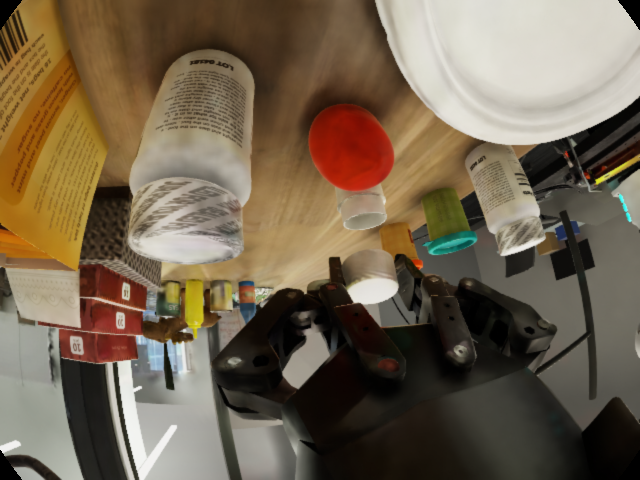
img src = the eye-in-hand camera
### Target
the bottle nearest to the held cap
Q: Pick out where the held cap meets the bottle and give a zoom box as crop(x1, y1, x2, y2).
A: crop(300, 190, 440, 330)
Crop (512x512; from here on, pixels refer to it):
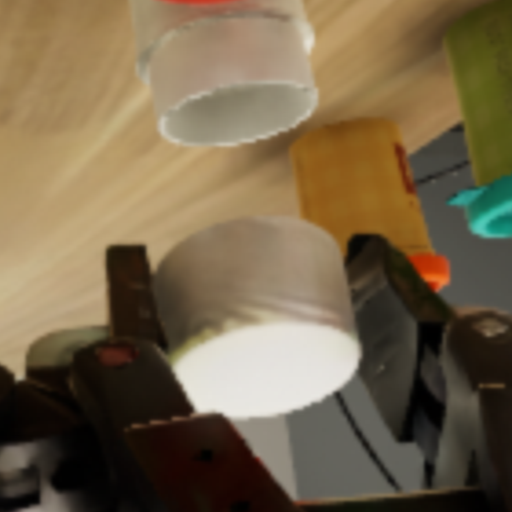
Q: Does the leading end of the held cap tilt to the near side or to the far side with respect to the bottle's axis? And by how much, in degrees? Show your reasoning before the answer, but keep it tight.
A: If it were straight, the held cap would be seen about 78° from end-on
It's seen about 56° from end-on
Its rear end leans 78 - 56 = 22° to the near side, so its leading end points to the far side
Final answer: 22 degrees to the far side
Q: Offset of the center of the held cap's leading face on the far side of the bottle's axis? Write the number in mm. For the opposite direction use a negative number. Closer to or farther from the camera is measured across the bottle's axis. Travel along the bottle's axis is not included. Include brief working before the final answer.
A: Leading end at (248, 274), bottle at (238, 116)
Gap along the axis ≈ 28.8 mm
Pushed straight on, it lands at (221, 120)
Its miss has a component of 0.2 px to the far side
Scale that way ≈ 2.02 px/mm
Offset = 0.2 / 2.02 = 0.1 mm
Final answer: 0.1
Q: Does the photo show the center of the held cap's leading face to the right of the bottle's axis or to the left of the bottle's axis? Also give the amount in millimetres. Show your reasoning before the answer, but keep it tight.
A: Leading end at (248, 274), bottle at (238, 116)
Gap along the axis ≈ 28.8 mm
Pushed straight on, it lands at (221, 120)
Its miss has a component of 17.5 px left
Scale that way ≈ 5.52 px/mm
Offset = 17.5 / 5.52 = 3.2 mm
Final answer: 3.2 mm left
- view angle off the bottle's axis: 69 degrees
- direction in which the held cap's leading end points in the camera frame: [-0.03, -0.76, 0.64]
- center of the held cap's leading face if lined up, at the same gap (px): (266, 271)
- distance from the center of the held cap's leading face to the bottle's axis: 3.2 mm
